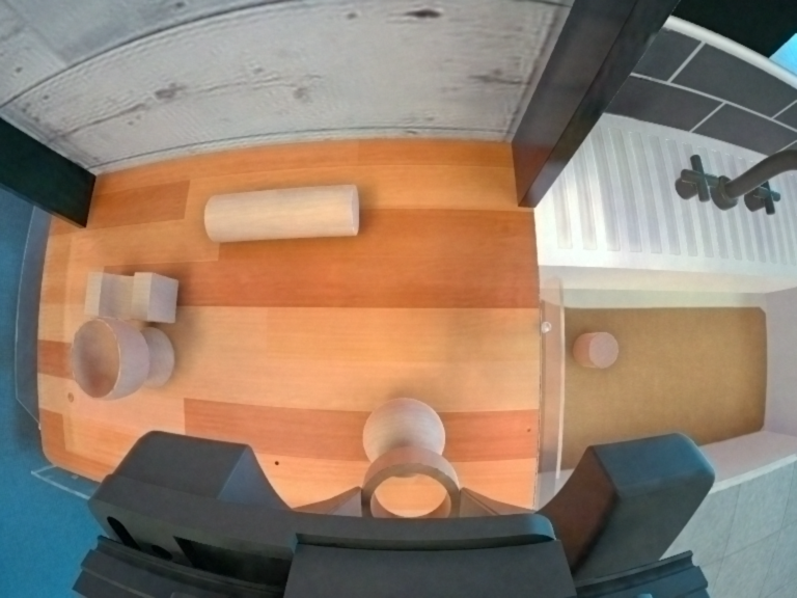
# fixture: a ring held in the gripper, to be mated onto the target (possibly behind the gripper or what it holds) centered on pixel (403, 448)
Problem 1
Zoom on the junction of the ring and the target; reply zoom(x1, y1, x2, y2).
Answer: zoom(330, 420, 490, 580)
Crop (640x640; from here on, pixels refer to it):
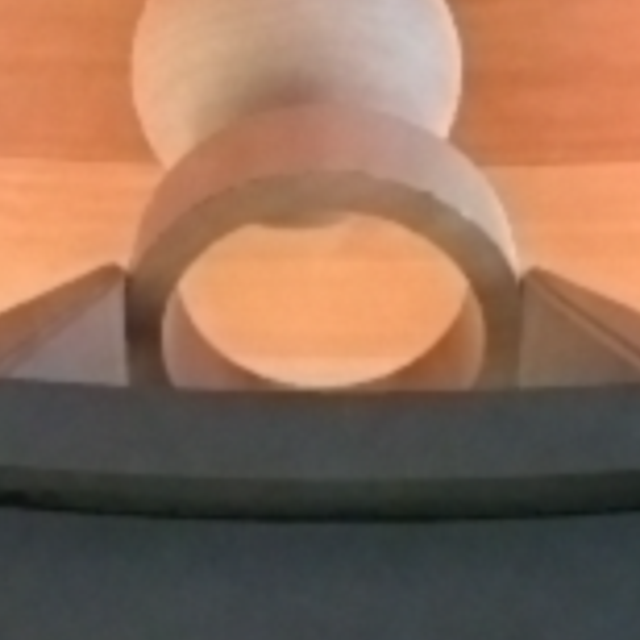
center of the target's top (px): (292, 111)
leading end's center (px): (323, 269)
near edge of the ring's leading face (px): (330, 103)
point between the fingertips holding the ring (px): (313, 301)
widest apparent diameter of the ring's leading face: 378 px
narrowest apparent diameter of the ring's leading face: 312 px
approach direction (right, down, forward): [0.03, 0.12, 0.99]
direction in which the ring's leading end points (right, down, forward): [0.03, -0.05, 1.00]
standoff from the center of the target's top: 8.3 mm
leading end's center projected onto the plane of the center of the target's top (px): (323, 244)
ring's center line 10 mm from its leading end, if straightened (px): (322, 303)

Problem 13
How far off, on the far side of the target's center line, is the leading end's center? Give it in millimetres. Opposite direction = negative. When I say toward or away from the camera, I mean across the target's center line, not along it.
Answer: 16.0

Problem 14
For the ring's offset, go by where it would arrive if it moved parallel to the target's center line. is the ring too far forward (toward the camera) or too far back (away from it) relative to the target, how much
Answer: too far back, 16.0 mm

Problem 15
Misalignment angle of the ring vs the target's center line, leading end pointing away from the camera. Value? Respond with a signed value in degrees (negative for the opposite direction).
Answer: -10

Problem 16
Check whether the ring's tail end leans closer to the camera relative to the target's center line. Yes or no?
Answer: no
